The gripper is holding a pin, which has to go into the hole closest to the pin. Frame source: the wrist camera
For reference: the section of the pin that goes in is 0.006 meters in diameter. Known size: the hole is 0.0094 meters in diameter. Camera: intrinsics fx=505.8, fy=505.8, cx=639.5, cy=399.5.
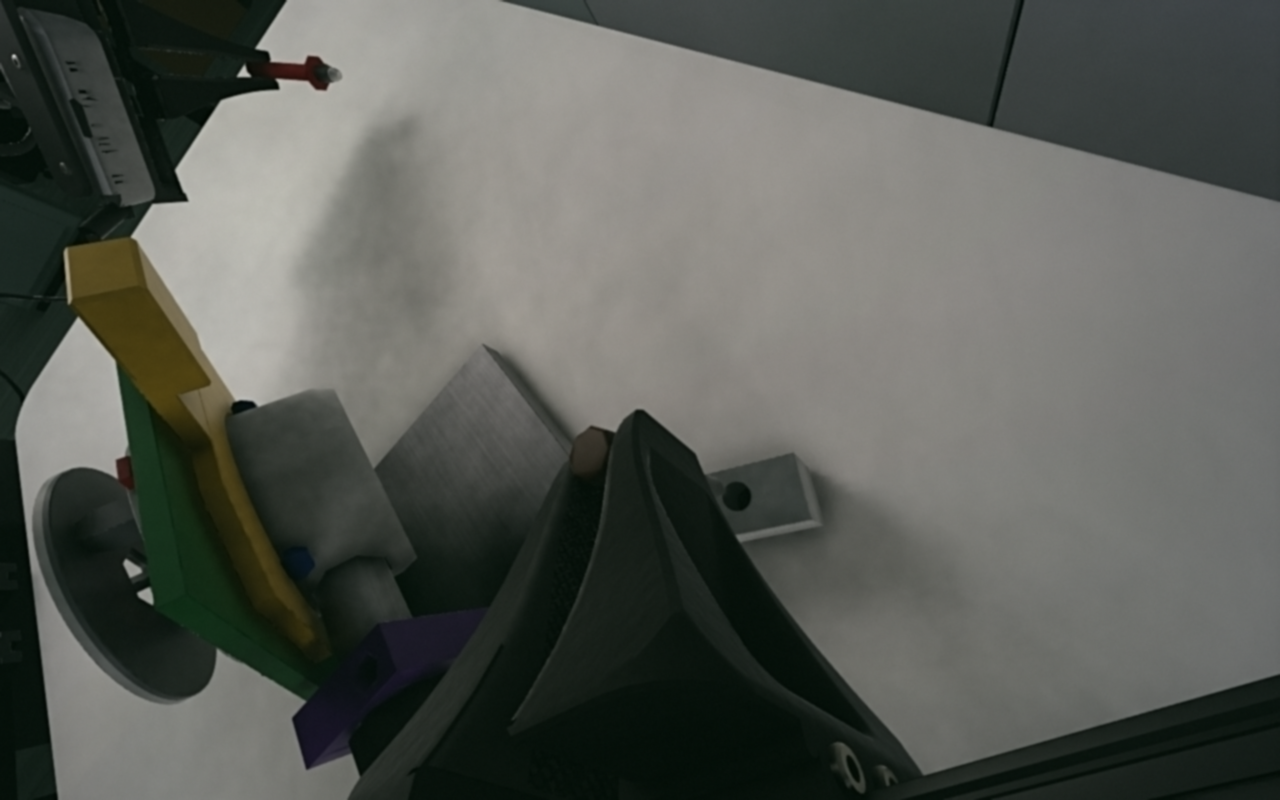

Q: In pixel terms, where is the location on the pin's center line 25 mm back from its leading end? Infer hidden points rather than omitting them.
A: [677, 477]
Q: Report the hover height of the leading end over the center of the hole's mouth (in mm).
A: 10.2
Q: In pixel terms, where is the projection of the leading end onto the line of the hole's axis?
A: [727, 493]
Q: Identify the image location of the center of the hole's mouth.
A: [736, 496]
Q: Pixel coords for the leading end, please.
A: [722, 490]
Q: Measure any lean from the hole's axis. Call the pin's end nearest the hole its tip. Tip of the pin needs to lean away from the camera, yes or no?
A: Yes
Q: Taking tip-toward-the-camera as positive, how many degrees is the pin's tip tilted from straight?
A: 12 degrees
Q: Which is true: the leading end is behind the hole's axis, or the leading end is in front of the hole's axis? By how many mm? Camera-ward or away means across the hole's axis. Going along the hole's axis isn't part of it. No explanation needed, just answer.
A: 1.6 mm behind
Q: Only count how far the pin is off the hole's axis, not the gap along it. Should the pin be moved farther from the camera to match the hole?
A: No
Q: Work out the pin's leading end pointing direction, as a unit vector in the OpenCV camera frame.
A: [0.61, 0.27, 0.75]
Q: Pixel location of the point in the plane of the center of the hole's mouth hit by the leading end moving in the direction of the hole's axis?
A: [732, 493]
